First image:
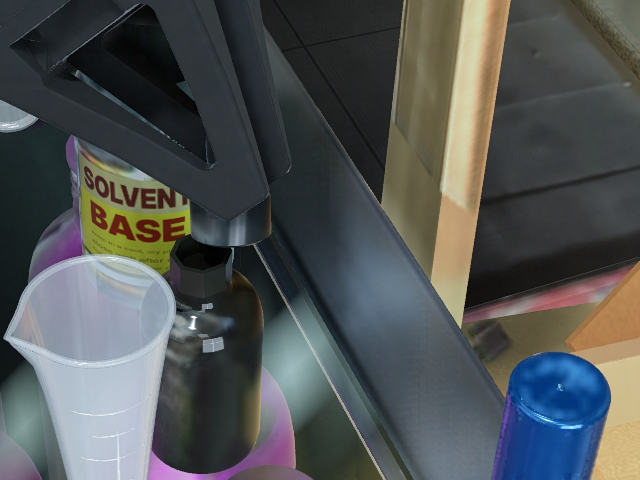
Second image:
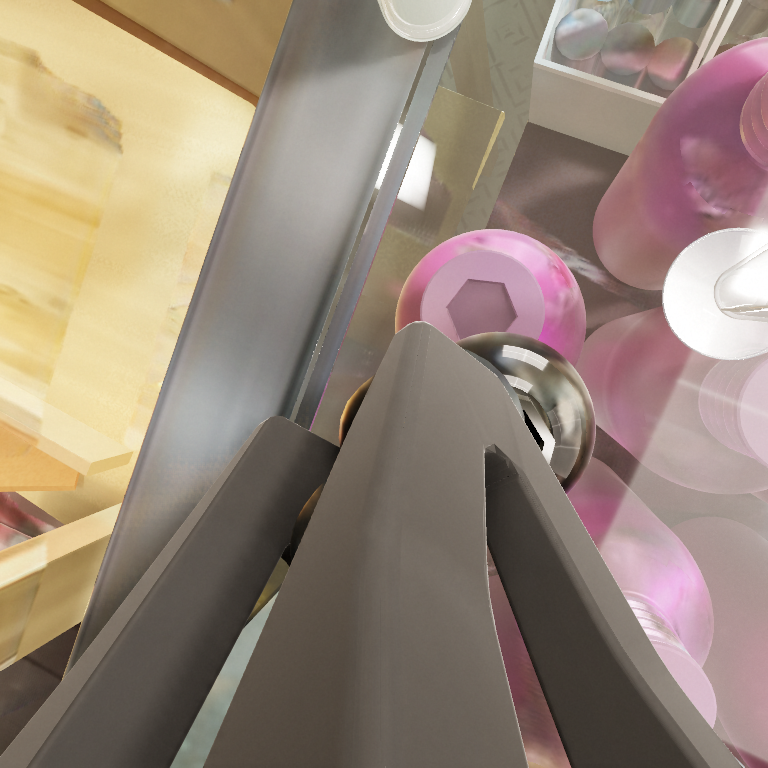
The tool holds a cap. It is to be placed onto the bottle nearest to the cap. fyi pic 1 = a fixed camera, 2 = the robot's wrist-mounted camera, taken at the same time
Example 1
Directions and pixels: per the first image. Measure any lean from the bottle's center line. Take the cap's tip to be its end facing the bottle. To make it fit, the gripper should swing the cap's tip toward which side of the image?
Left

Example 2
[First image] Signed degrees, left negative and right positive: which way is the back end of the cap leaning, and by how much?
-2°

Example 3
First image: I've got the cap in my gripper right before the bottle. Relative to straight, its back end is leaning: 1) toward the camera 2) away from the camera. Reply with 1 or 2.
2

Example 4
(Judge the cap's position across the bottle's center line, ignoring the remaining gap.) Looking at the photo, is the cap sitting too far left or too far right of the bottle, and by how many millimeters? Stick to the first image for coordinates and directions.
Too far right, 8.2 mm
